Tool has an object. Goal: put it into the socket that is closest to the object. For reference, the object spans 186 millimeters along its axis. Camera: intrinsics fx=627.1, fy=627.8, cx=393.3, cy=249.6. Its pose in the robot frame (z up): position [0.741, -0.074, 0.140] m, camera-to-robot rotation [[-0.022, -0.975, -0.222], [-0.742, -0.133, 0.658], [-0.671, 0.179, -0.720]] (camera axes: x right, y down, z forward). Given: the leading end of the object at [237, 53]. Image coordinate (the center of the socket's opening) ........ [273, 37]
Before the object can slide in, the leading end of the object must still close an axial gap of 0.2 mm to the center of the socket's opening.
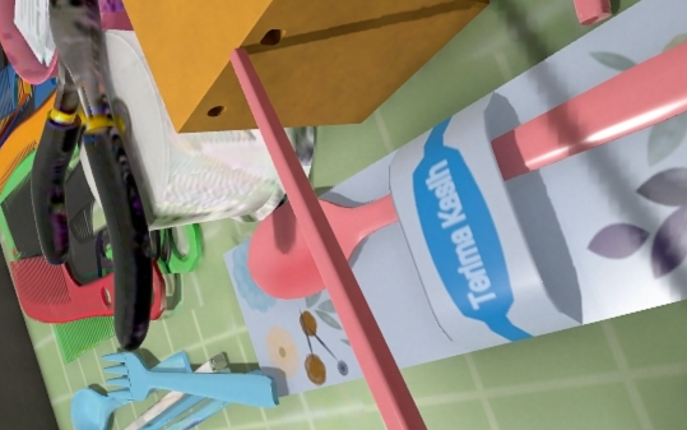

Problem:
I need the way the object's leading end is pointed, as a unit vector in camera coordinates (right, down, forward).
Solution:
[-0.42, -0.87, 0.26]

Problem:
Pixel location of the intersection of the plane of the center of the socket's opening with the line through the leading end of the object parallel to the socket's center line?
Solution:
[236, 52]

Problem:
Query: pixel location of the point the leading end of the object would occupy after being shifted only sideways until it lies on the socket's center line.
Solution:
[273, 38]

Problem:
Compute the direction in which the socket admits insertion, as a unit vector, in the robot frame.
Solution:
[0.85, 0.53, 0.00]

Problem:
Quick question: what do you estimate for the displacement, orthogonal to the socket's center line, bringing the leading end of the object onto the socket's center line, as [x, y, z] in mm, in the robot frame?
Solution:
[2.9, -4.6, -5.9]

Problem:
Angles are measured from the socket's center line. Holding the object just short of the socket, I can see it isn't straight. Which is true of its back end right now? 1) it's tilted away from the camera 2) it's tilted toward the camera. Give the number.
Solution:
2

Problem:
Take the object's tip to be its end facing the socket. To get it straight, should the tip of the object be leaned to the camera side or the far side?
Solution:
Lean it 6° to the camera side.

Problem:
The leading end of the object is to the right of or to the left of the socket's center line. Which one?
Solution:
Left

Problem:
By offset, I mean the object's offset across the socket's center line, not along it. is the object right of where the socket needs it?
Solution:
no

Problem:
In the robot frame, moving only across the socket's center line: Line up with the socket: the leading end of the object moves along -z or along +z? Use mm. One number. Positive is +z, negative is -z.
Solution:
-5.9

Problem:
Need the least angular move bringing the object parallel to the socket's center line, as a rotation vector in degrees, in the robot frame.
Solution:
[2, -3, -5]
